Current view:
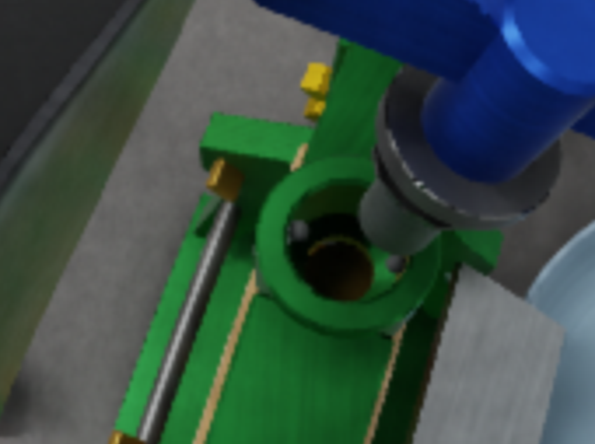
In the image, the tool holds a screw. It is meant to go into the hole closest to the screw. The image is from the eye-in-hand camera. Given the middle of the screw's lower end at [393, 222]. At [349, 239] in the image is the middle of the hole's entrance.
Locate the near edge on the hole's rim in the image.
[324, 296]
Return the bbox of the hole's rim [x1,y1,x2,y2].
[286, 181, 412, 301]
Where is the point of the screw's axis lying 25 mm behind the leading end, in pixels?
[460, 147]
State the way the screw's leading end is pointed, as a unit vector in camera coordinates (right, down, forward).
[-0.43, 0.43, 0.79]
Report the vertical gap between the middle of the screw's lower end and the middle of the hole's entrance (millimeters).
7.7
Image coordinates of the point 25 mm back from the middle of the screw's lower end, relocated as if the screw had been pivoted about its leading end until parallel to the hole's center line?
[425, 156]
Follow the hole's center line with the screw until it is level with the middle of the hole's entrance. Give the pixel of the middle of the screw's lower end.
[385, 238]
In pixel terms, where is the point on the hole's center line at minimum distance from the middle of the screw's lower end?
[355, 224]
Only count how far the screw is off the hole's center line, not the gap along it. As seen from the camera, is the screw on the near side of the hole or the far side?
far
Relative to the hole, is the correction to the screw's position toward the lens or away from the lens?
Toward the lens
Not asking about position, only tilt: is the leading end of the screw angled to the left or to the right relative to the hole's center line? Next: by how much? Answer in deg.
8.3° left
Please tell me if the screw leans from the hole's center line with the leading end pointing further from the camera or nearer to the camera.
nearer
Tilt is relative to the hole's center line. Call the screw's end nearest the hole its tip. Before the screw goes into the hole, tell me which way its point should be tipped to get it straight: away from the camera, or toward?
Away
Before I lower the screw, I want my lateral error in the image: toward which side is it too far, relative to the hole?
The right.
